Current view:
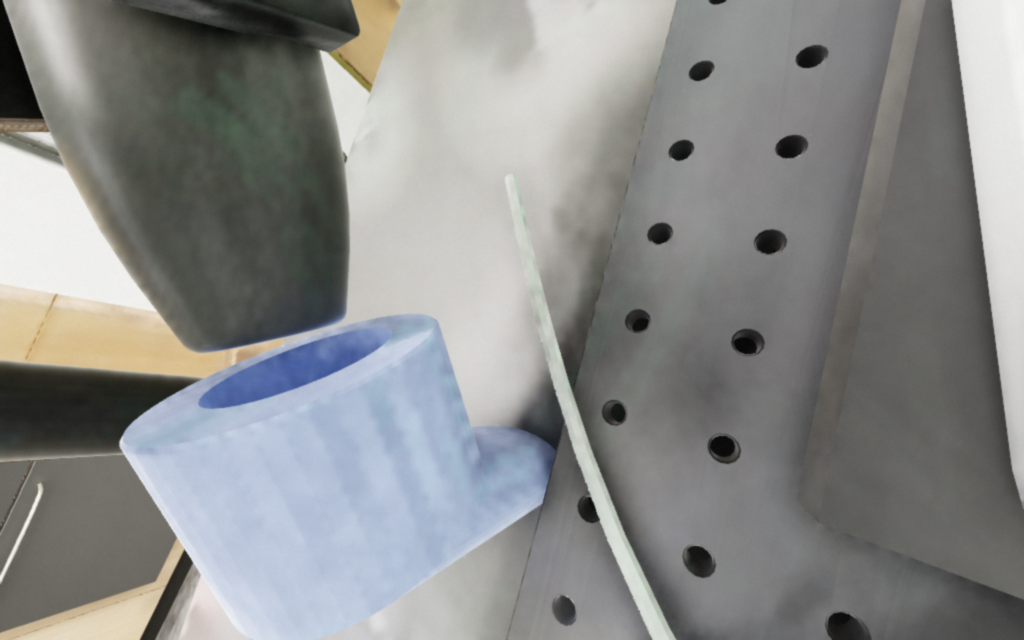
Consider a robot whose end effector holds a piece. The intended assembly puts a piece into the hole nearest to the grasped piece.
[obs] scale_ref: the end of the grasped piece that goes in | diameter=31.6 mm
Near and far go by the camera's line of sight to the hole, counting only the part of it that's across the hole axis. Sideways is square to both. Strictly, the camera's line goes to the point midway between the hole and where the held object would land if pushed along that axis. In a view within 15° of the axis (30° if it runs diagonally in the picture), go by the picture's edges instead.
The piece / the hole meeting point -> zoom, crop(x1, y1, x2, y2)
crop(0, 0, 610, 610)
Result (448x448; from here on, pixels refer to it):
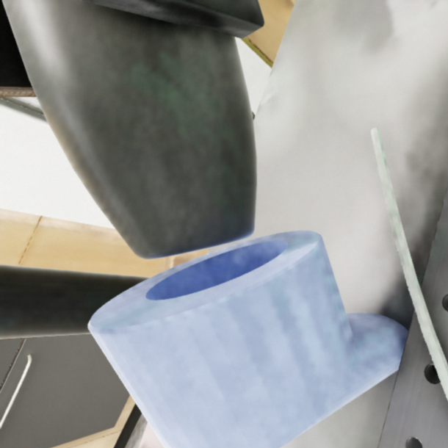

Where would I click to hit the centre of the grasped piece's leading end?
[202, 247]

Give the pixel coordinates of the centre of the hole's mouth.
[224, 264]

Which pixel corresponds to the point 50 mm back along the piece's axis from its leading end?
[143, 37]

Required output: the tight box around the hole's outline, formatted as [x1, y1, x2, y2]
[145, 240, 287, 299]

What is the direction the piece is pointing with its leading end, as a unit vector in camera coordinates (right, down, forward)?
[0.19, 0.97, 0.13]

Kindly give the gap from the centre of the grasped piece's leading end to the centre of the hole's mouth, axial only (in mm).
5 mm

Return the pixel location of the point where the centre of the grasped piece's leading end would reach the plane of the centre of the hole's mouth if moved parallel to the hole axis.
[211, 266]

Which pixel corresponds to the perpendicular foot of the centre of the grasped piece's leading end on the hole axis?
[215, 245]

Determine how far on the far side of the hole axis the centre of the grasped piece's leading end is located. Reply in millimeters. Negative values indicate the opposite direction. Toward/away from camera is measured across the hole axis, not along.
3

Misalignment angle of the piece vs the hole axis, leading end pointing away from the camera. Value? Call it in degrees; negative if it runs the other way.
-6

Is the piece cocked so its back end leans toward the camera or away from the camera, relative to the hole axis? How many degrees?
away, 6 degrees

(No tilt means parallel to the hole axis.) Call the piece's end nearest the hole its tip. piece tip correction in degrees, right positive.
7
